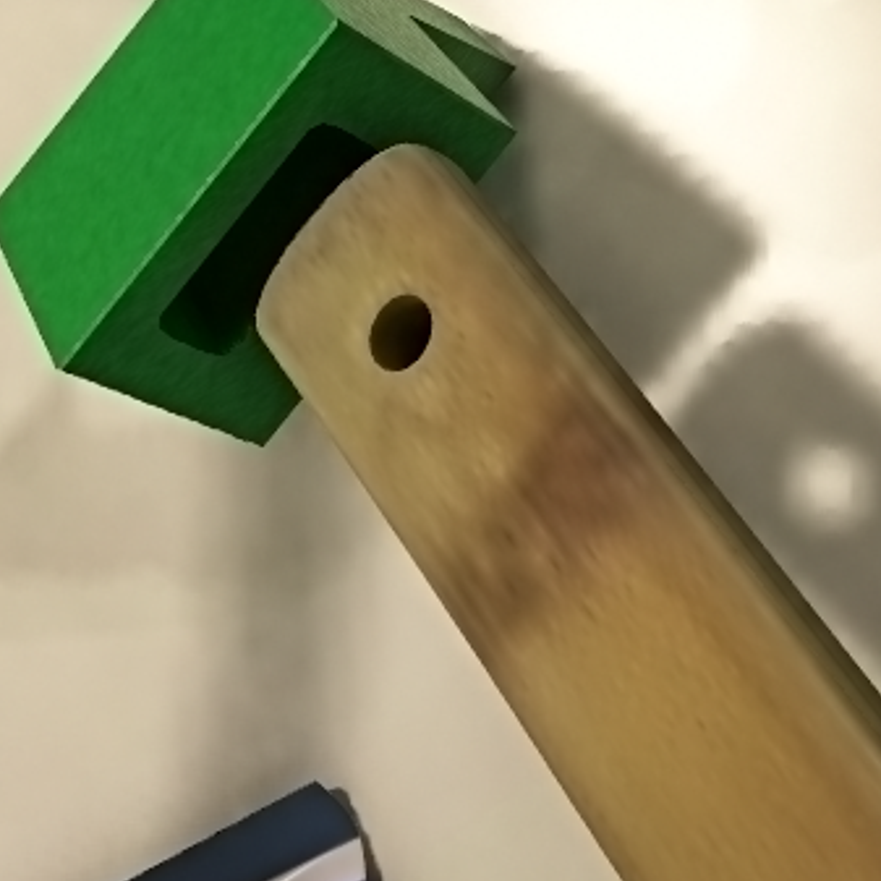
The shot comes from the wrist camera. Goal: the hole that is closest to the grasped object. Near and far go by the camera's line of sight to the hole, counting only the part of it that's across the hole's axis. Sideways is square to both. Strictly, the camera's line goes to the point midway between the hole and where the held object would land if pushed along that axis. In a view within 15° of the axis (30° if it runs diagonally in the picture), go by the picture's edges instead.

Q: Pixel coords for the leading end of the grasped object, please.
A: (334, 221)
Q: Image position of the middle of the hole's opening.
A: (272, 241)
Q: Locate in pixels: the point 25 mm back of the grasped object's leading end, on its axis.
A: (456, 386)
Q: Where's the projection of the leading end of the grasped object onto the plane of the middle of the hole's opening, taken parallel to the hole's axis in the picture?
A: (324, 207)
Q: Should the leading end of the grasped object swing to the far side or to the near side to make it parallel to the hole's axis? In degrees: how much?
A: 6° to the far side
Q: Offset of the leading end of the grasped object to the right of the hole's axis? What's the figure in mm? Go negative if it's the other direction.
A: 6.3
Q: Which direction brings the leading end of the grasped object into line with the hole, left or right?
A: Left
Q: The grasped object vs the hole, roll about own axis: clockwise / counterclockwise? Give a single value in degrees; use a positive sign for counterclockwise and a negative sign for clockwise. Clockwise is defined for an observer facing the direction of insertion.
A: 0
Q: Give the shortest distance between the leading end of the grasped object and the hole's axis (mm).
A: 6.3
